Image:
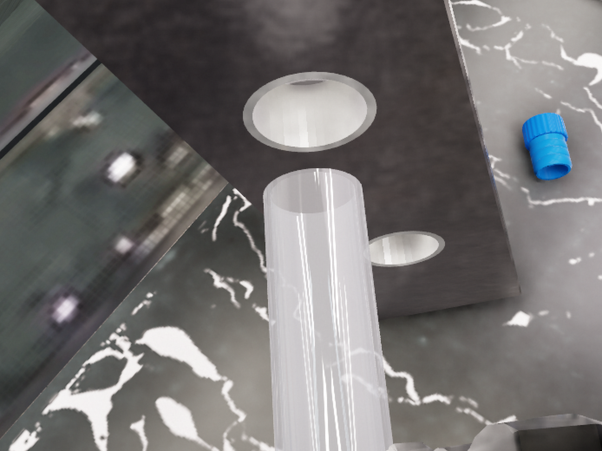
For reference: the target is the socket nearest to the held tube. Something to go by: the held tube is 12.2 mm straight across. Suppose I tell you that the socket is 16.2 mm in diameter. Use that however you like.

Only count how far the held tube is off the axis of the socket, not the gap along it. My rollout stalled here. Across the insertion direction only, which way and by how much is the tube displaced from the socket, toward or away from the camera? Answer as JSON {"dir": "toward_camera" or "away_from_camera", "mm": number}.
{"dir": "toward_camera", "mm": 5}
